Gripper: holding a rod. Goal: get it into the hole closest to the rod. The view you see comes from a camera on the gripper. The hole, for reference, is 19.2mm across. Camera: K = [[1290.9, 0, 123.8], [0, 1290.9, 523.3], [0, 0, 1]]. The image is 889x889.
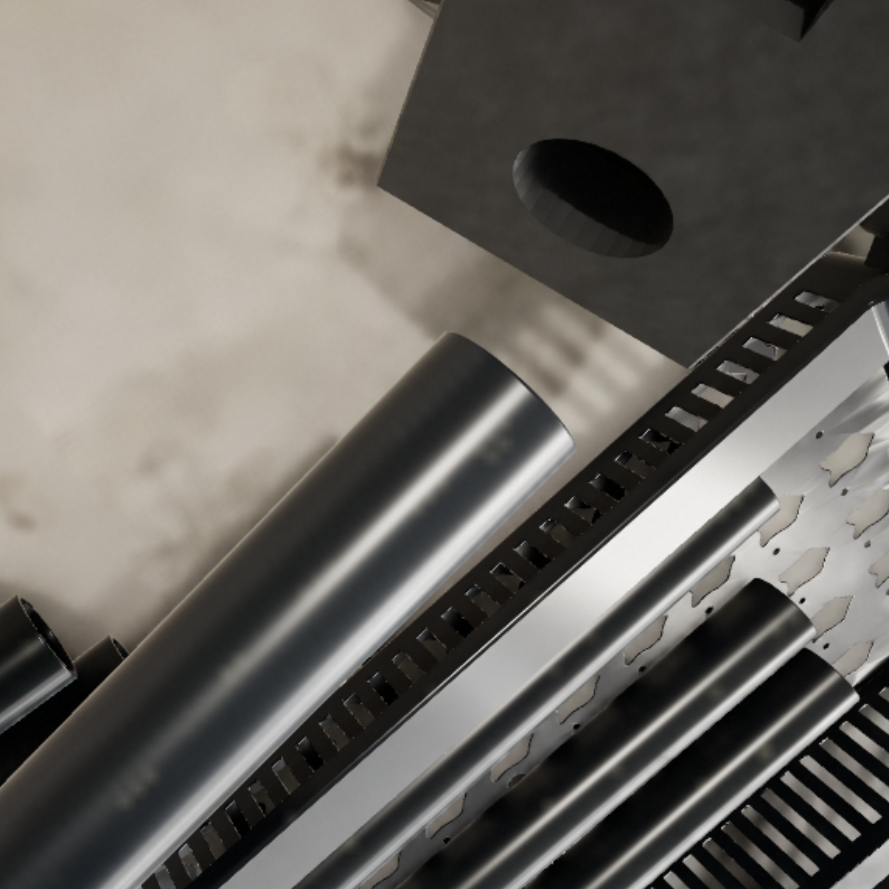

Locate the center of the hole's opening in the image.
(590, 200)
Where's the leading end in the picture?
(510, 390)
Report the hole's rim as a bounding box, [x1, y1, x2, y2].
[512, 139, 673, 257]
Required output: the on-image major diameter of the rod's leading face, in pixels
176
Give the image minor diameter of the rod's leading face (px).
32
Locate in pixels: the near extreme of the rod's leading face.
(516, 373)
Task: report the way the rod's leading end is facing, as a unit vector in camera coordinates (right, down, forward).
[0.69, -0.72, -0.10]
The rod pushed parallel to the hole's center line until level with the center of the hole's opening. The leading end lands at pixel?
(656, 162)
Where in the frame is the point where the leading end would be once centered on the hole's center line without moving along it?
(453, 411)
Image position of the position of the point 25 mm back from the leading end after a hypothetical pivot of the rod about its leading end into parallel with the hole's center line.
(378, 595)
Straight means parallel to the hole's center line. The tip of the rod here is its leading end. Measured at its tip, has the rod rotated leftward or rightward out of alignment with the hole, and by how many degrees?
Rightward, 11.9°
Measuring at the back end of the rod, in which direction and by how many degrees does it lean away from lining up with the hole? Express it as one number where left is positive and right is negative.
+11.9°
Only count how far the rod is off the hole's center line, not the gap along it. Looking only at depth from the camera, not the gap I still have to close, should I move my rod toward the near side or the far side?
Toward the far side.
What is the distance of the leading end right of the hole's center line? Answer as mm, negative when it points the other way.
3.7
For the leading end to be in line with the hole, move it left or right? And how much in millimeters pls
3.7 mm left
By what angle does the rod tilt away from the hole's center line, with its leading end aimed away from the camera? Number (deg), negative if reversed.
-15.0
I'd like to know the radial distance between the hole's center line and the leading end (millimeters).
12.1
